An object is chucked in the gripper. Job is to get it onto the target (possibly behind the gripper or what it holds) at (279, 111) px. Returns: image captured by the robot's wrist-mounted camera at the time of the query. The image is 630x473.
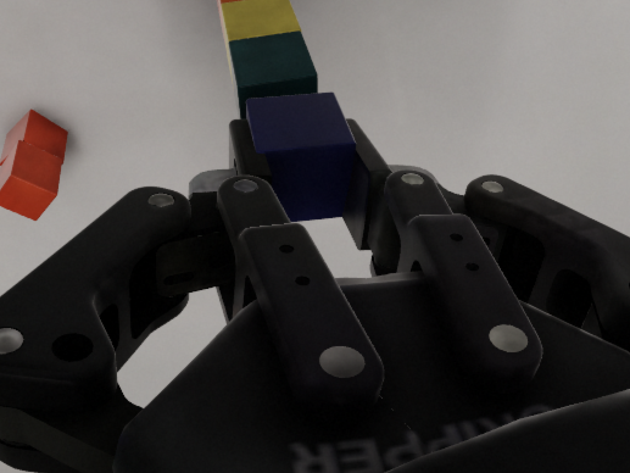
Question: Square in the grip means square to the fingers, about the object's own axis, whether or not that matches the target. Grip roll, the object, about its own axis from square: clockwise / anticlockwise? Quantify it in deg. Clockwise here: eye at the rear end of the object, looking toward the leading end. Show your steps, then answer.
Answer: Across its leading end, its midline runs from [246, 134] to [331, 127]
Square in the fingers, that would run from [246, 131] to [331, 130]
So it's rolled about 5° anticlockwise
So: 5 degrees anticlockwise
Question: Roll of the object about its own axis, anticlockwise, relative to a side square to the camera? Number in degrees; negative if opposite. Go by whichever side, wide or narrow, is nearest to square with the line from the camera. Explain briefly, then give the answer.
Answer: Across its leading end, its midline runs from [246, 134] to [331, 127]
Square to the camera, that would run from [247, 143] to [331, 118]
So it's rolled about 14° clockwise
So: -14
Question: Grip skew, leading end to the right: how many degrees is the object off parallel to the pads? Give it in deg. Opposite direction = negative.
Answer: 0
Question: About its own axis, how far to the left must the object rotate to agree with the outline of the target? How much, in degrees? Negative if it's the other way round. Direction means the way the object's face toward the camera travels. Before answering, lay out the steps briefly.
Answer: Across its leading end, its midline runs from [246, 134] to [331, 127]
Matched to the target, that would run from [246, 136] to [331, 124]
So it's rolled about 4° to the right
So: +4
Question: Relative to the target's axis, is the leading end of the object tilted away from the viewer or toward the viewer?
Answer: away
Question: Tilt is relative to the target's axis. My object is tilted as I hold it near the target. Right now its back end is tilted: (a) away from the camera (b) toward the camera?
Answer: b
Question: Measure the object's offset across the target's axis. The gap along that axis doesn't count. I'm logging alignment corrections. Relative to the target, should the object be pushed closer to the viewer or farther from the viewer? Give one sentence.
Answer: It should be pushed farther from the viewer.
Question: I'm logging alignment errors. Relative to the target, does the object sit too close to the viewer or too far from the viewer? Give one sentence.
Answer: It sits too close to the viewer.
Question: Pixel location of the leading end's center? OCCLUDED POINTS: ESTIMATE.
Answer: [289, 130]
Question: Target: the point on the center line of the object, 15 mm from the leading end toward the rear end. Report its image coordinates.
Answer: [298, 162]
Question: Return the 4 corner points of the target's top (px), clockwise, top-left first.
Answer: [236, 86], [318, 73], [318, 134], [243, 146]
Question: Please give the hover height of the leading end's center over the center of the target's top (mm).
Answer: 15.2
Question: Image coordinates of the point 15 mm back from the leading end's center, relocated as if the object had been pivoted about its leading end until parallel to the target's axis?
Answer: [299, 167]
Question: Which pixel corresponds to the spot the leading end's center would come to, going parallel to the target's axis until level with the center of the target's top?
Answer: [280, 98]
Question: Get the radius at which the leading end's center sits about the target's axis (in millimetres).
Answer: 5.6
